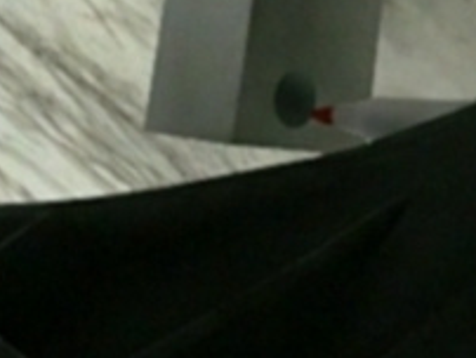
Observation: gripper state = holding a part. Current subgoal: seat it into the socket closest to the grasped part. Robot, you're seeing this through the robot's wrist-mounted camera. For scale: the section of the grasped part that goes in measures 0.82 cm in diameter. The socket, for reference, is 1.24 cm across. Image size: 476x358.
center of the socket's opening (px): (295, 99)
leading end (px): (312, 114)
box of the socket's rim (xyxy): [273, 69, 316, 129]
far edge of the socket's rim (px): (316, 101)
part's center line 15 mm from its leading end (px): (373, 119)
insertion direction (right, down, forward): [-0.72, 0.03, 0.69]
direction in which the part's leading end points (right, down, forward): [-0.72, 0.05, 0.69]
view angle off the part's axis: 46 deg
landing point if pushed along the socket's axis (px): (258, 108)
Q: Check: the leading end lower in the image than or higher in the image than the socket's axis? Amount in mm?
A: lower, 2.6 mm
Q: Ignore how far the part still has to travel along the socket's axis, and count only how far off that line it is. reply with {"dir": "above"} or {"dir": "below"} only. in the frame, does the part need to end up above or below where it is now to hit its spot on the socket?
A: {"dir": "above"}
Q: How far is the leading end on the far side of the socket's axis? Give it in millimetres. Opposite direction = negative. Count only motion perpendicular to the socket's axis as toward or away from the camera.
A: -10.0
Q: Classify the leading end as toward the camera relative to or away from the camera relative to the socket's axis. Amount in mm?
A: toward, 10.0 mm
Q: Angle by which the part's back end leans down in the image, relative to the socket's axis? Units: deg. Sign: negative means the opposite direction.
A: -1
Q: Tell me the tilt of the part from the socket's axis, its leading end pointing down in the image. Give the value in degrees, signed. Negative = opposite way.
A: 1
